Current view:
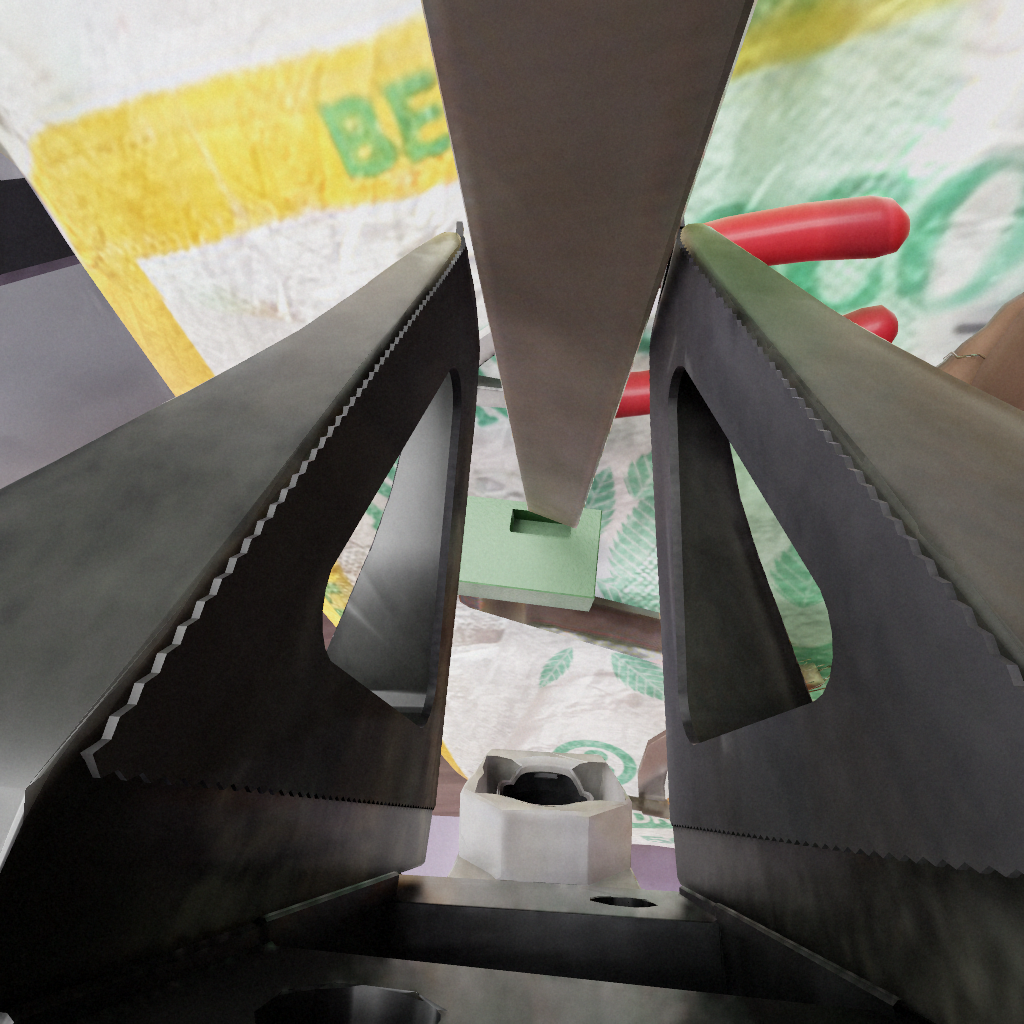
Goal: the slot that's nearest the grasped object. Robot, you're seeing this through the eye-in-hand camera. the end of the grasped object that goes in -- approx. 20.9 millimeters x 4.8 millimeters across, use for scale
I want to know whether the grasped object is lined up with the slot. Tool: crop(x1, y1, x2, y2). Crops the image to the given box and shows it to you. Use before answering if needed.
crop(500, 380, 740, 620)
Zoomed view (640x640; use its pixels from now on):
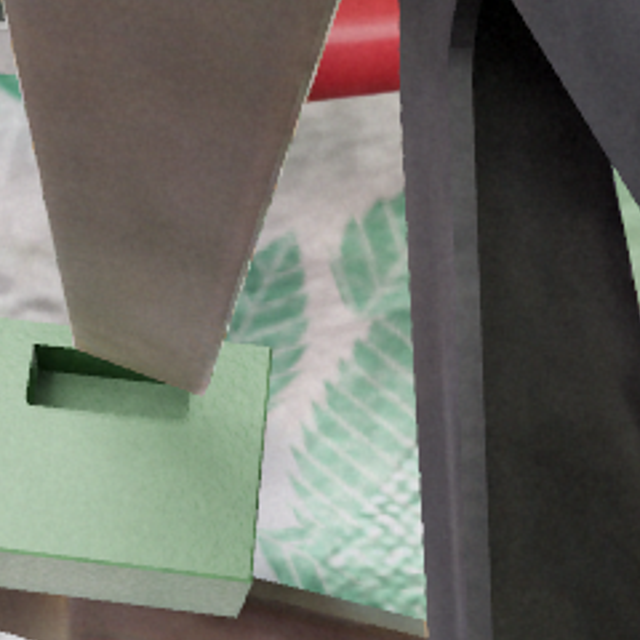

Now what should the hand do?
Swing the grasped object's tail end 7° farther from the camera, pivoting on its leading end. Roll it 15° counterclockwise, as seen from its tail end. Shift the grasped object 5.4 mm left and 4.6 mm farther from the camera. Then slide it straight in.

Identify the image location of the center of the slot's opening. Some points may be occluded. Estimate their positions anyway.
[108, 382]

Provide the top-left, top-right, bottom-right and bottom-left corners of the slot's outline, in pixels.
[33, 343], [193, 361], [186, 423], [24, 404]

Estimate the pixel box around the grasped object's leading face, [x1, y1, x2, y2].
[72, 319, 215, 398]

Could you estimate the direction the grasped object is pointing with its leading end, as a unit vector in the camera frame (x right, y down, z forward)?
[0.07, 0.22, 0.97]

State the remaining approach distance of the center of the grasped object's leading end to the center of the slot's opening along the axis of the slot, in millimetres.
24.6 mm

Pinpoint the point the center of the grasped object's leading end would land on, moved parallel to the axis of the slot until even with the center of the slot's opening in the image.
[142, 408]
